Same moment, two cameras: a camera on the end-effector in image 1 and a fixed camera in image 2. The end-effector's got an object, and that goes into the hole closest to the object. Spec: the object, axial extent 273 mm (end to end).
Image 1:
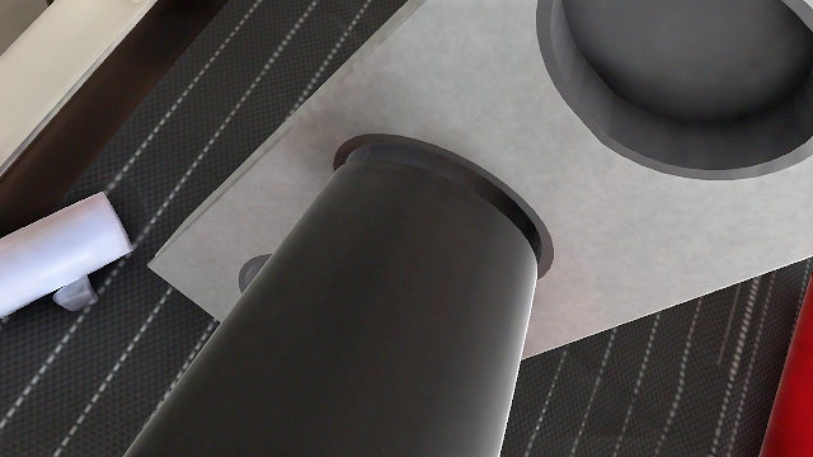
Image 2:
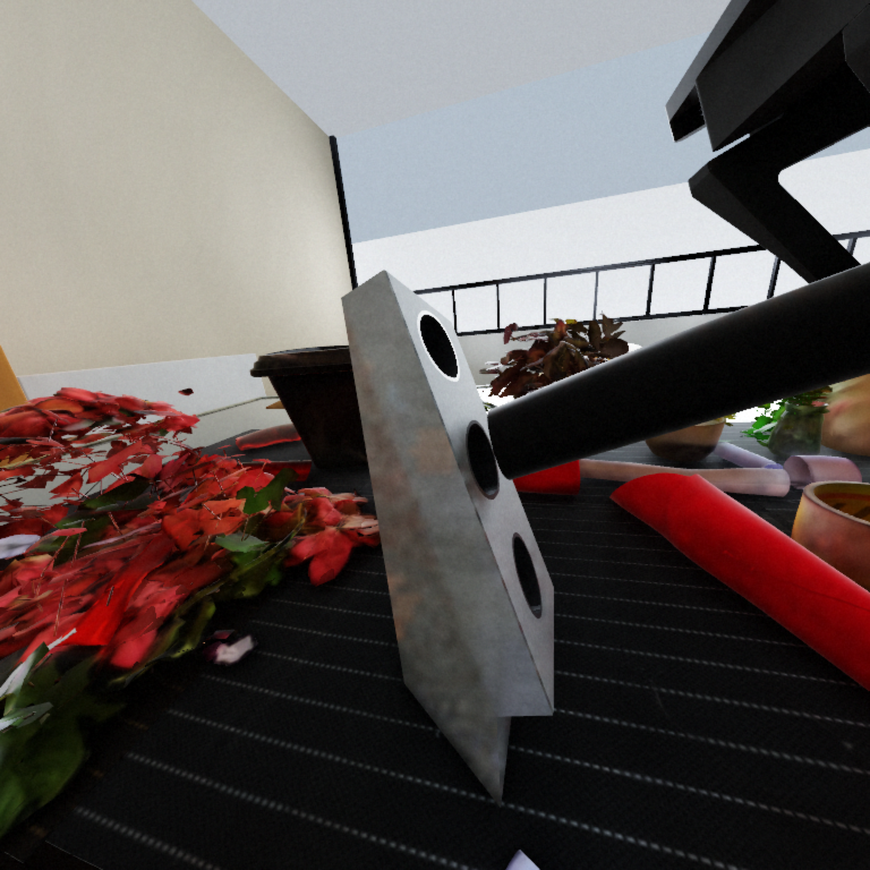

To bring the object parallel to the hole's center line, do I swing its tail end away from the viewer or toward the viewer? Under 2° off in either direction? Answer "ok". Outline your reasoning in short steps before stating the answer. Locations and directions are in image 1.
Leading end at [433, 233]
30 mm back along its center line: [379, 351]
If it were straight, that would be at [383, 354]
The difference has a component of 0.9 px toward the viewer
At about 3.52 px/mm, that's 0.9 / 3.52 = 0.3 mm
Its tail end leans asin(0.3 / 30) = 1° that way, so its leading end points away from the viewer
Answer: ok

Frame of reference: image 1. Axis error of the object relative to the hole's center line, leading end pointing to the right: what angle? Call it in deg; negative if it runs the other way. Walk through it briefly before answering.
Leading end at [433, 233]
30 mm back along its center line: [379, 351]
If it were straight, that would be at [383, 354]
The difference has a component of 4.8 px to the left
At about 6.21 px/mm, that's 4.8 / 6.21 = 0.8 mm
Its tail end leans asin(0.8 / 30) = 2° that way, so its leading end points to the right
Answer: 2

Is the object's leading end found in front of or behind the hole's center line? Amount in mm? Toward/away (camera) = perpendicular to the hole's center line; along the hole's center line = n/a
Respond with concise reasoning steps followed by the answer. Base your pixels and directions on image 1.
Image 1: leading end at [433, 233], hole at [439, 216]
Image 2: leading end at [499, 443], hole at [483, 457]
Let g be the gap along the axis, d the offset away from image 1's camera, and s the offset to the right in image 1
s ≈ 0.0 mm
In image 1 it looks 3.5 mm out along the axis: 0.68 g + 0.73 d = 3.5
In image 2 it looks 8.6 mm out along the axis: 0.97 g + 0.14 d + 0.21 s = 8.6
Solving: g = 9.4 mm, d = -4.0 mm
Answer: in front, 4.0 mm
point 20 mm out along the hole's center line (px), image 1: [412, 284]
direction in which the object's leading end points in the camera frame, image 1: [0.32, -0.63, 0.71]
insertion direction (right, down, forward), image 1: [0.30, -0.64, 0.71]
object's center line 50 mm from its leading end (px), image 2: [624, 400]
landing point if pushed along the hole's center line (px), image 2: [479, 450]
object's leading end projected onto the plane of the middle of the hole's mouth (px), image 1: [445, 203]

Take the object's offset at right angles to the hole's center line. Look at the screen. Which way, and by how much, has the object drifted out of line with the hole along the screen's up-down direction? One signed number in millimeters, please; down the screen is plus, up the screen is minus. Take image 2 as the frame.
-3.5 mm

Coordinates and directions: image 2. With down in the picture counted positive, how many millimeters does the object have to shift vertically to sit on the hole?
3.5 mm
